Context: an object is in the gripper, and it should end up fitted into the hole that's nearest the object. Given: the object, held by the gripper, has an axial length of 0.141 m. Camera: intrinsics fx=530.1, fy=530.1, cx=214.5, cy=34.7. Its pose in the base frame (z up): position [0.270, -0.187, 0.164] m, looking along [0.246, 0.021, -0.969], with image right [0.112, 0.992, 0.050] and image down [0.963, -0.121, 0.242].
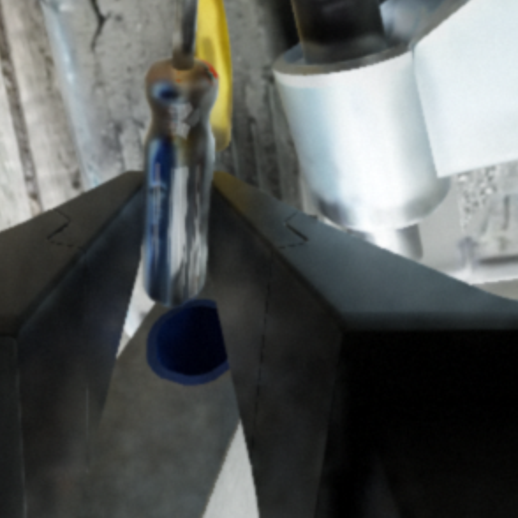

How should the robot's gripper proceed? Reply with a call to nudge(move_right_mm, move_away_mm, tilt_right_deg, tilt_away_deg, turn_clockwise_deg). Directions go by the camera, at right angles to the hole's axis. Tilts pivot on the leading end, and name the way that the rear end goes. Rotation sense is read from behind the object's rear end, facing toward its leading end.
nudge(4.0, -2.2, -9, 8, 0)
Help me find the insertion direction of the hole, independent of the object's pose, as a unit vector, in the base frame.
[1.00, 0.00, 0.00]
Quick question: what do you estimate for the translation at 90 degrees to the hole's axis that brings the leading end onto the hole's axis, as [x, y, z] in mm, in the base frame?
[0.0, 4.2, 1.8]
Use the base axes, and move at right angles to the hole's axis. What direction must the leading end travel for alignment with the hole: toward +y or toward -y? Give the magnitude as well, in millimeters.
4.2 mm +y
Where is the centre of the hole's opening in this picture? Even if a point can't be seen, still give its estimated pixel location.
[196, 338]
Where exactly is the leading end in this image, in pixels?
[172, 290]
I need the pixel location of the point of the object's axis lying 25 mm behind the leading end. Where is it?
[176, 200]
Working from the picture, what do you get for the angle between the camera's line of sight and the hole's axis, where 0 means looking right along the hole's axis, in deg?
47
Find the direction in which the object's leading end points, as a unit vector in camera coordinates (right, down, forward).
[-0.07, 0.94, 0.35]
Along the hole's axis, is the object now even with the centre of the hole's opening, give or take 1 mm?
no
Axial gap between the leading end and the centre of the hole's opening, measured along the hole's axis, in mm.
12.5 mm
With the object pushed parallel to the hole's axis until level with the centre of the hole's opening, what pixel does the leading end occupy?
[178, 334]
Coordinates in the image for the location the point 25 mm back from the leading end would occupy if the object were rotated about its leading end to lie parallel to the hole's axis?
[156, 193]
